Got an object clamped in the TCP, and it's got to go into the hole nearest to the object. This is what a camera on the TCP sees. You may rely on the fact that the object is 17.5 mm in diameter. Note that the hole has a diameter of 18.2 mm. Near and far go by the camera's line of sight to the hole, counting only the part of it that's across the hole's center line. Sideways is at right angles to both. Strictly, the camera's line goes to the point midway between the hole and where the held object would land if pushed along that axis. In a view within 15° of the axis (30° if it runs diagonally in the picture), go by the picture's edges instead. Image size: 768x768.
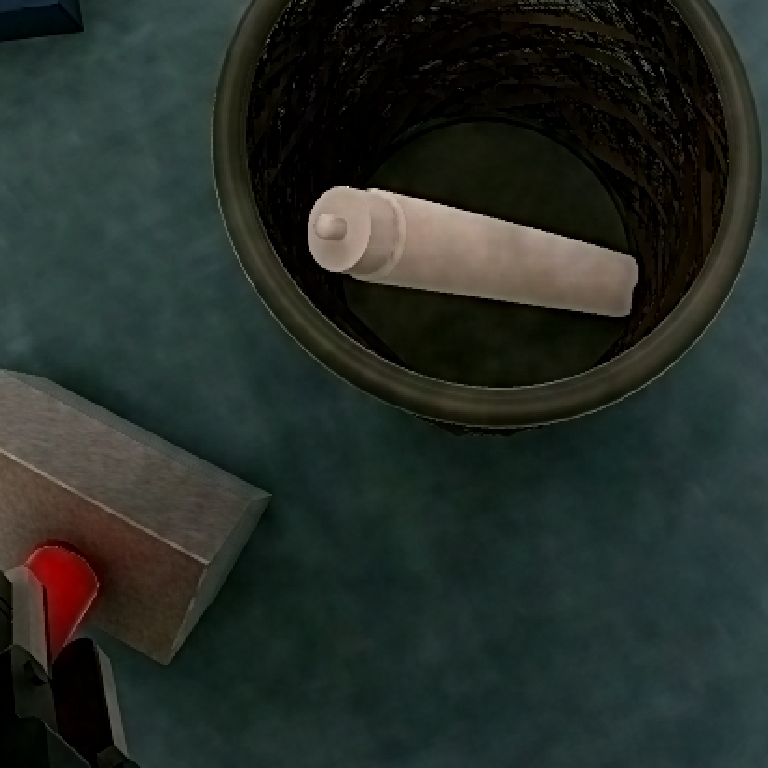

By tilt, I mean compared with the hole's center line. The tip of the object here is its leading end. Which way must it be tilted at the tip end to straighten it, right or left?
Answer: right

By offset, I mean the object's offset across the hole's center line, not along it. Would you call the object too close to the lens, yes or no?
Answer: Yes

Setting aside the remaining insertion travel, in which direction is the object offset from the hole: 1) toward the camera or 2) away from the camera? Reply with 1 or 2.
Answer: 1

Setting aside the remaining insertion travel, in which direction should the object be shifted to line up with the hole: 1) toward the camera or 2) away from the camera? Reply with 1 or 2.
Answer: 2
